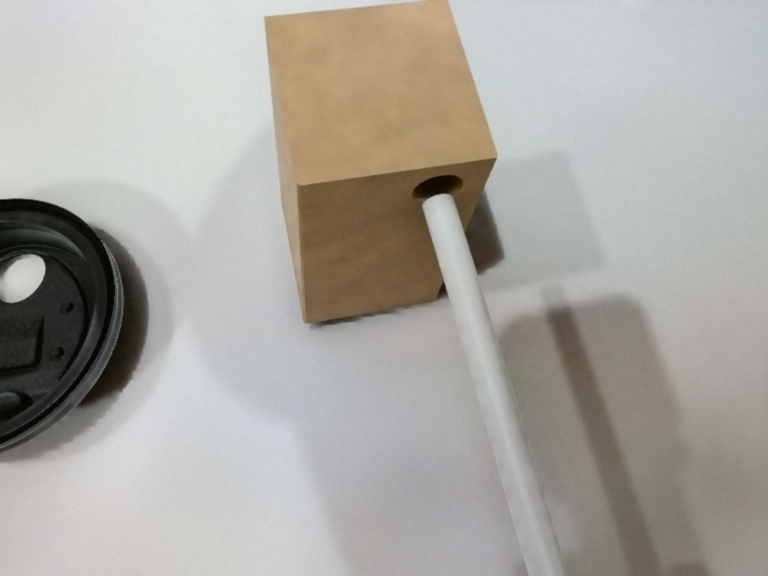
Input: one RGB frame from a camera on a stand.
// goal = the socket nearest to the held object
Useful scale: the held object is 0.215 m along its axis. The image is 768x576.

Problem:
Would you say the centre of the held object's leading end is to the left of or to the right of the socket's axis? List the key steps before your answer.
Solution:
Leading end at (437, 202), socket at (437, 188)
Gap along the axis ≈ 1.8 mm
Pushed straight in, it lands at (435, 195)
Its miss has a component of 3.5 px to the left
Scale that way ≈ 4.25 px/mm
Offset = 3.5 / 4.25 = 0.8 mm
Final answer: Left
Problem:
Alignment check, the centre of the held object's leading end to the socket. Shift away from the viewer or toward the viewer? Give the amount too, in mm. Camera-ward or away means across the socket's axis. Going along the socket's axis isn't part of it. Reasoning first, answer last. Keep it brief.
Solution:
Leading end at (437, 202), socket at (437, 188)
Gap along the axis ≈ 1.8 mm
Pushed straight in, it lands at (435, 195)
Its miss has a component of 5.9 px away from the viewer
Scale that way ≈ 1.95 px/mm
Offset = 5.9 / 1.95 = 3.0 mm
Final answer: Toward, 3.0 mm
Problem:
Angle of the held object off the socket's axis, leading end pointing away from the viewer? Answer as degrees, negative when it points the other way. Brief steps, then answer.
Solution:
If it were straight, the held object would be seen about 64° from end-on
It's seen about 64° from end-on
Its tail end leans 64 - 64 = 0°
Final answer: 0
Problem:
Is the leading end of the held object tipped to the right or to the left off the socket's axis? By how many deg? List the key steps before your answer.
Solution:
Leading end at (437, 202)
50 mm back along its center line: (496, 406)
If it were straight, that would be at (494, 406)
The difference has a component of 1.5 px to the right
At about 4.74 px/mm, that's 1.5 / 4.74 = 0.3 mm
Its tail end leans asin(0.3 / 50) = 0° that way
Final answer: 0 degrees
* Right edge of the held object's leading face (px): (453, 197)
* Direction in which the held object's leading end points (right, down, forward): [-0.22, -0.91, 0.34]
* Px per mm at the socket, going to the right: 4.3
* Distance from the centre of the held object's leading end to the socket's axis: 3.1 mm
